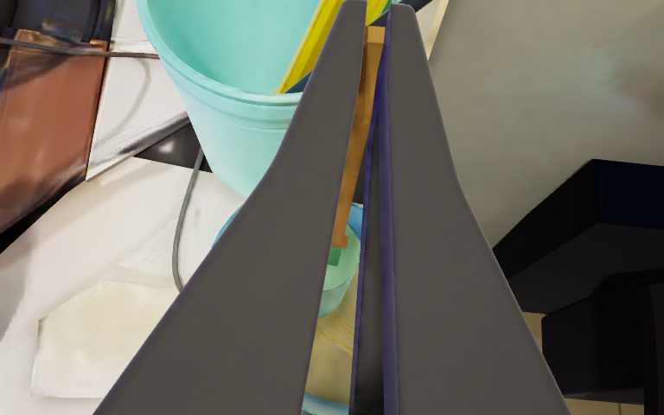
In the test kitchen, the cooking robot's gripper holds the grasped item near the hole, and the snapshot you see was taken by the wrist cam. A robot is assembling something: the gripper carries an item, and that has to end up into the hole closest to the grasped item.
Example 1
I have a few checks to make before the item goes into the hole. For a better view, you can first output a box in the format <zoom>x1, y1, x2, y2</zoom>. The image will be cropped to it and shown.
<zoom>260, 190, 370, 300</zoom>
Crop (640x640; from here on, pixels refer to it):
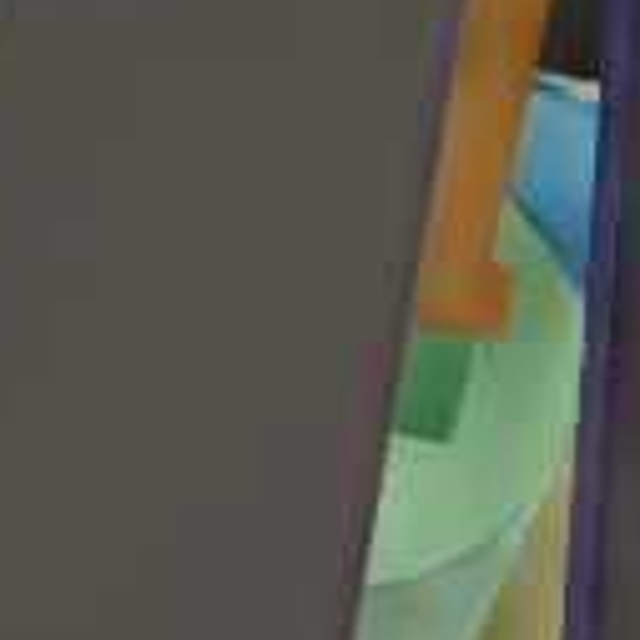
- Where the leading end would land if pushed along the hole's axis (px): [415, 335]
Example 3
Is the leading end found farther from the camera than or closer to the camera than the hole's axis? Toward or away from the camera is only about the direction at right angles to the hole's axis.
Farther
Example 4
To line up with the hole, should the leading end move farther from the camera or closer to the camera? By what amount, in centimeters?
Closer, 0.21 cm
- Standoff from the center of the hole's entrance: 0.62 cm
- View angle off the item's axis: 16.7 degrees
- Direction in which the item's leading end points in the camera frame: [-0.05, 0.34, 0.94]
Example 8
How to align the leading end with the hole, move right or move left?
Left
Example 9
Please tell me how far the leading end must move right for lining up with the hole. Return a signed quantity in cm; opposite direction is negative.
-0.37
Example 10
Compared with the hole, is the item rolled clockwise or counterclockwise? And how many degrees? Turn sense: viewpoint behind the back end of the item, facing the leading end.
Counterclockwise, 8.8 degrees
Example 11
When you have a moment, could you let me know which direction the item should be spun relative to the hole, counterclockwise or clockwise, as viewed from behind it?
Clockwise
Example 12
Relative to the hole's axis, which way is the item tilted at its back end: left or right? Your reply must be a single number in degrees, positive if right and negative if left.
-1.5
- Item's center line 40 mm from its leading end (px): [465, 59]
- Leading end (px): [423, 306]
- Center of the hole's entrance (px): [345, 355]
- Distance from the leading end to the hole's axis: 0.43 cm
